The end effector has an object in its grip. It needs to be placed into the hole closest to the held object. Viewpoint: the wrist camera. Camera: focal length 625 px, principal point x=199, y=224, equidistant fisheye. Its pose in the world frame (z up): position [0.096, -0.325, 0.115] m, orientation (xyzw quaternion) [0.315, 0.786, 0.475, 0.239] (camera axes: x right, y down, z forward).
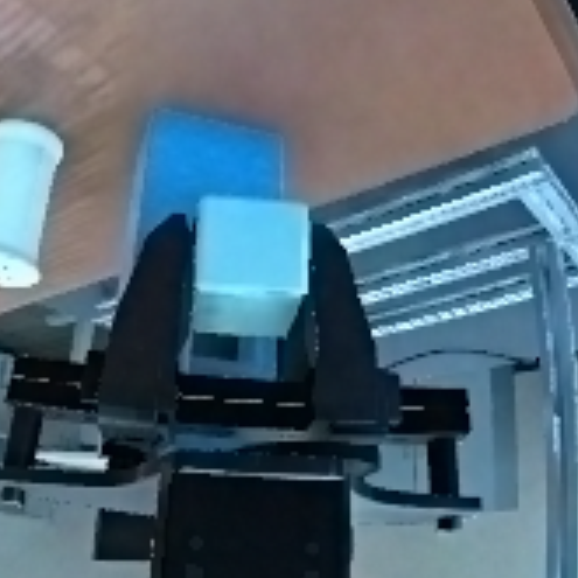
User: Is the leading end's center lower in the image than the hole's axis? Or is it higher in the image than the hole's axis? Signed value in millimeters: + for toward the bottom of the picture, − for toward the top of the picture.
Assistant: +1
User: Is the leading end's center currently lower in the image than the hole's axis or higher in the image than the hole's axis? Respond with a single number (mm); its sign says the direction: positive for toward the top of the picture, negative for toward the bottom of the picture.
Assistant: -1
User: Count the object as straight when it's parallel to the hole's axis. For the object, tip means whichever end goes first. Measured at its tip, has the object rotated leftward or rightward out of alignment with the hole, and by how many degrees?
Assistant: Rightward, 13°
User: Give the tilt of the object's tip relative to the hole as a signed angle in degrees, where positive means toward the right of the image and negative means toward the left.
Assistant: +13°
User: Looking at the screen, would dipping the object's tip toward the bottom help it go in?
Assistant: No
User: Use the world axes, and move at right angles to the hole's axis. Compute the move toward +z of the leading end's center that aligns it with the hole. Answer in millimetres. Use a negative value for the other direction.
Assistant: 0
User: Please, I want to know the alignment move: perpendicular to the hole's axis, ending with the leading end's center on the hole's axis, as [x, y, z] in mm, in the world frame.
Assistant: [2.3, -4.3, -0.2]
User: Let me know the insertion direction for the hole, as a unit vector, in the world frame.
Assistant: [0.88, 0.48, 0.00]
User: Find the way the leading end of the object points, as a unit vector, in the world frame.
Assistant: [0.74, 0.67, 0.09]
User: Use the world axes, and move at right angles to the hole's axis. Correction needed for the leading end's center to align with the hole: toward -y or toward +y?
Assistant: -y
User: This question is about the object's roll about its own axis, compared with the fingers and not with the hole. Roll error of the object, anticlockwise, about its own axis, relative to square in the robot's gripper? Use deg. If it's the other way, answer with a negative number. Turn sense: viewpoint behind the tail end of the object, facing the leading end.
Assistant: +1
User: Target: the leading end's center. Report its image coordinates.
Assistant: x=243, y=291
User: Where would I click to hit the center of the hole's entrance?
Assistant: x=207, y=306
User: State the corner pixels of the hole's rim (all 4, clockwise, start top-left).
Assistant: x=161, y=248, x=259, y=266, x=253, y=364, x=149, y=349
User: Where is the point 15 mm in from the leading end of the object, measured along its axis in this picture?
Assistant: x=249, y=263
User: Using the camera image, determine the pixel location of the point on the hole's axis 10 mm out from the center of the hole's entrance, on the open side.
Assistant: x=217, y=295
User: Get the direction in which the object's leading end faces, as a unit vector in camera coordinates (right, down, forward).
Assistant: [-0.03, 0.52, 0.86]
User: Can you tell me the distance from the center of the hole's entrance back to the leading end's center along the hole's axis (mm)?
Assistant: 17 mm
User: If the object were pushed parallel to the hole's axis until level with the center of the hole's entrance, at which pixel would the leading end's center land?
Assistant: x=224, y=309
